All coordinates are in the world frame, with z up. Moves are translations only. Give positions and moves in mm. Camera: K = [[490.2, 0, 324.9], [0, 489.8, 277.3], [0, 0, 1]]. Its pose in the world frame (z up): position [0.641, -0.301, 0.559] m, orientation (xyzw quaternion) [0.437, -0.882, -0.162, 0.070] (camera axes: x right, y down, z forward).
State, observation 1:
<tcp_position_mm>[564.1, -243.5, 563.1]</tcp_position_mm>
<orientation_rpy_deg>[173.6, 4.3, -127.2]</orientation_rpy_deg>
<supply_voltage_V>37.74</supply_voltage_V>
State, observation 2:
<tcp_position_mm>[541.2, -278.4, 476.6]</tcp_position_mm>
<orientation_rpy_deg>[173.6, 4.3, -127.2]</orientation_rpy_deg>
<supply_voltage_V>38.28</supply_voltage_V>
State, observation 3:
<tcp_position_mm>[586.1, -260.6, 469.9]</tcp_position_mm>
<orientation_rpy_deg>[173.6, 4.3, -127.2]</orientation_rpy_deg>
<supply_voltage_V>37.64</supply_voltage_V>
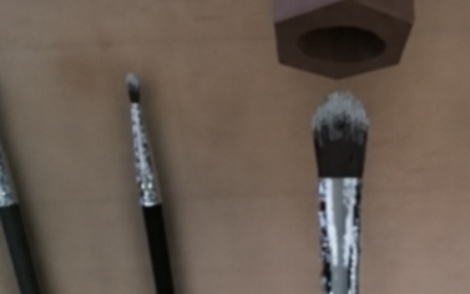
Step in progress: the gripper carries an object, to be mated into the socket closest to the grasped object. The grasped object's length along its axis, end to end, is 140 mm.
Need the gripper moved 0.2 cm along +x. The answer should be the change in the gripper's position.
[2.0, 0.0, 0.0]
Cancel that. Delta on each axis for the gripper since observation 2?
[44.9, 17.8, -6.7]
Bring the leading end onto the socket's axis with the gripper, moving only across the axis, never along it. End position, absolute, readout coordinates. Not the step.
[585.8, -261.0, 469.9]
